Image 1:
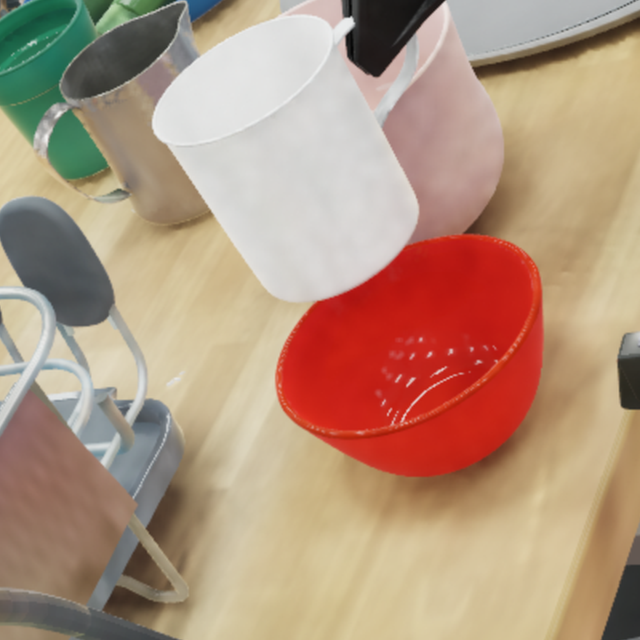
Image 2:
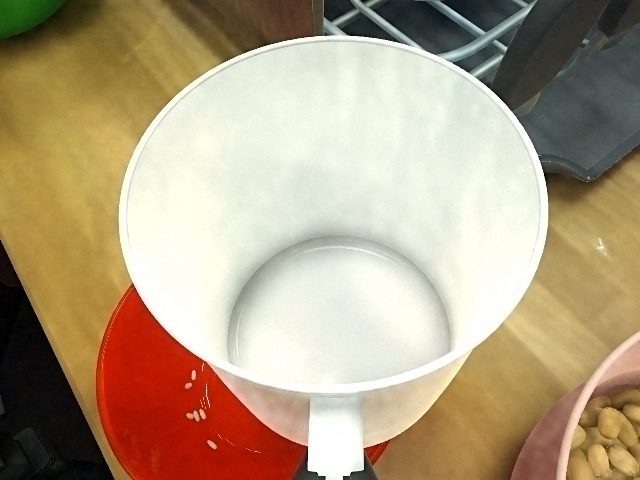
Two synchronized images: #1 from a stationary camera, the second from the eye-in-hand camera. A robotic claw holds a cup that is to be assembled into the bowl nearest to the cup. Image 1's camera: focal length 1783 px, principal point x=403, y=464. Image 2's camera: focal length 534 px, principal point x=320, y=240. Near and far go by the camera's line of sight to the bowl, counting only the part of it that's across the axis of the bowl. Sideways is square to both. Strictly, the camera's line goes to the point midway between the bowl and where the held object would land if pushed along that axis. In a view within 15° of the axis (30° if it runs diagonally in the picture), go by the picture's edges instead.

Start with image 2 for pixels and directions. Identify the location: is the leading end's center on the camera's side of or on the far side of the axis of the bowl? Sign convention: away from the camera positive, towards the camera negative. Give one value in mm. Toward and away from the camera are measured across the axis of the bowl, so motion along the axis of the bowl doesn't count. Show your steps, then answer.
Image 2: leading end at x=338, y=334, bowl at x=252, y=353
Image 1: leading end at x=342, y=246, bowl at x=406, y=330
Let g be the gap along the axis, d the offset away from image 2's camera, and s the offset to the right in image 2
s ≈ 28.2 mm
In image 2 it looks -8.8 mm out along the axis: 0.35 g + 0.92 d - 0.2 s = -8.8
In image 1 it looks 40.1 mm out along the axis: 0.82 g - 0.32 d + 0.46 s = 40.1
Solving: g = 27.6 mm, d = -13.9 mm
Final answer: -13.9
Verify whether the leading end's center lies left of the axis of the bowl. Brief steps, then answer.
Leading end at x=338, y=334, bowl at x=252, y=353
Gap along the axis ≈ 27.4 mm
Pushed straight in, it lands at x=340, y=360
Its miss has a component of 80.6 px right
Scale that way ≈ 2.86 px/mm
Offset = 80.6 / 2.86 = 28.2 mm
Final answer: no
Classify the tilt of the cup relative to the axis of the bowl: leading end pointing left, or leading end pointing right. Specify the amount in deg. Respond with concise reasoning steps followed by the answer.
Leading end at x=338, y=334
50 mm back along its center line: x=333, y=259
If it were straight, that would be at x=329, y=260
The difference has a component of 4.1 px right
At about 4.46 px/mm, that's 4.1 / 4.46 = 0.9 mm
Its upper end leans asin(0.9 / 50) = 1° that way, so its leading end points left
Final answer: 1 degree left
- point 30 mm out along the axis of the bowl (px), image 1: x=372, y=272
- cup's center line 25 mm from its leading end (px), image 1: x=312, y=196
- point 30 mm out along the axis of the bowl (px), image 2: x=235, y=323
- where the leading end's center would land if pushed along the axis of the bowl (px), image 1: x=373, y=298
